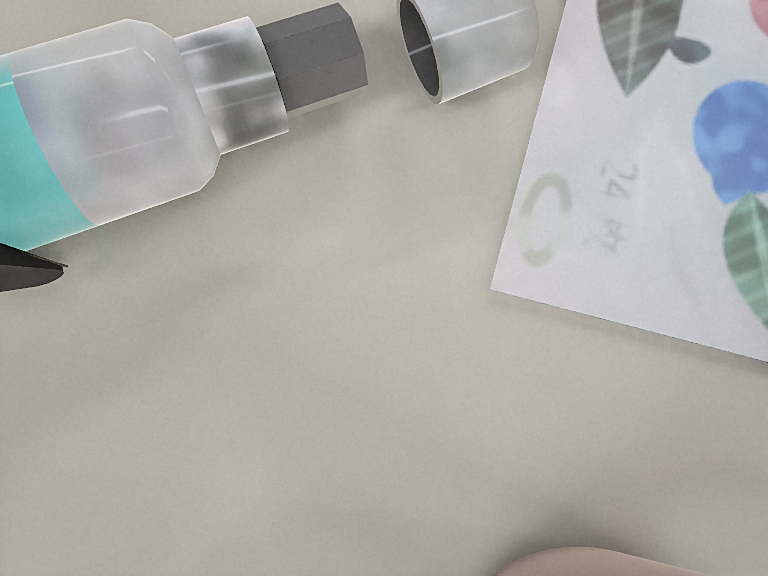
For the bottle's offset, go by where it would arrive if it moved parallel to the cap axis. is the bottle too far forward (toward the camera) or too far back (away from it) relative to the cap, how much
too far back, 7.5 mm

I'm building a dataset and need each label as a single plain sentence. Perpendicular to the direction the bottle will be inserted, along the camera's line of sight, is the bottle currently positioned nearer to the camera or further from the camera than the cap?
It is positioned further from the camera.

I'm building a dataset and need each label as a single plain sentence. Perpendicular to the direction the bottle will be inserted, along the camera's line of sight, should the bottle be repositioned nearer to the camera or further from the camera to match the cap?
It should be repositioned nearer to the camera.

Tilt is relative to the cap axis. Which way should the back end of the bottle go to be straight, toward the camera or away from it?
Away from the camera, by 5.9°.

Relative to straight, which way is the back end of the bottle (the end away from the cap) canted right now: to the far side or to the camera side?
Camera side

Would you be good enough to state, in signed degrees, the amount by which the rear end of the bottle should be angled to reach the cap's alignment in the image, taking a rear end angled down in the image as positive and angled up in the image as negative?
+3.4°

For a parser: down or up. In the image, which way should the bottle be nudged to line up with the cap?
down

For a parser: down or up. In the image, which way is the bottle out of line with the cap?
up
